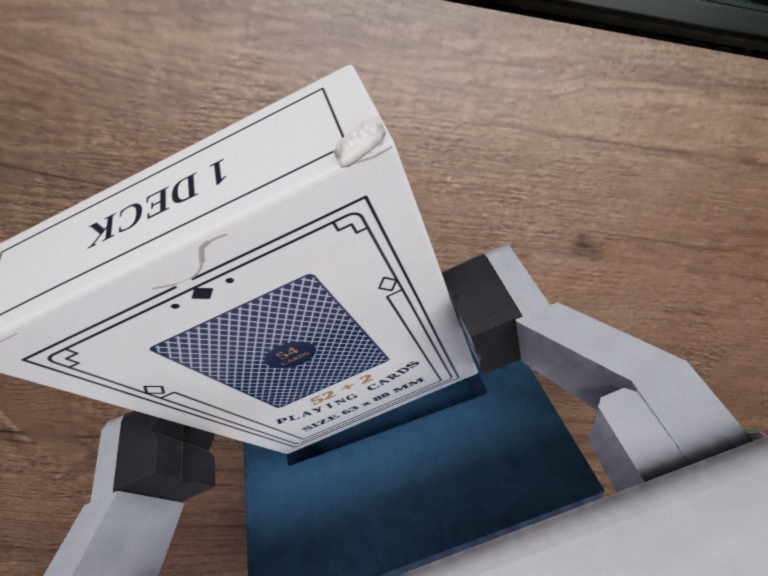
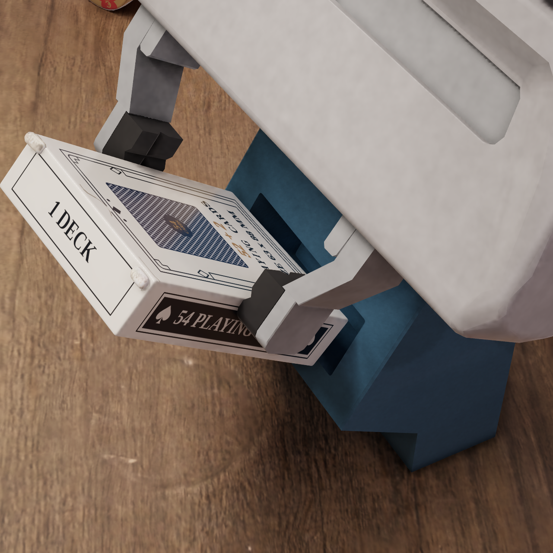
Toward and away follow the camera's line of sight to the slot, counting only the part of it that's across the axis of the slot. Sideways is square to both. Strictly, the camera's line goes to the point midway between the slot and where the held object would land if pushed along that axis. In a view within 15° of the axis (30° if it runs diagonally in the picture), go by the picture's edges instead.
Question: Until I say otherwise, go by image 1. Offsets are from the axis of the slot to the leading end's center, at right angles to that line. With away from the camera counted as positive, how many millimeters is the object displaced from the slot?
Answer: -0.6 mm
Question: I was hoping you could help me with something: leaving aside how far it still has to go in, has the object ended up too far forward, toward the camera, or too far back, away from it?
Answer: forward
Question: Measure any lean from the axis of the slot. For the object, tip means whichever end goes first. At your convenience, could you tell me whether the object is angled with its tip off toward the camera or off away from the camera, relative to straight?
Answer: Away
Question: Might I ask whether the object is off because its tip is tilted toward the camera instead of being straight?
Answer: No
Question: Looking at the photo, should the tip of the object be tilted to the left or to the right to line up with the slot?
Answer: To the left.
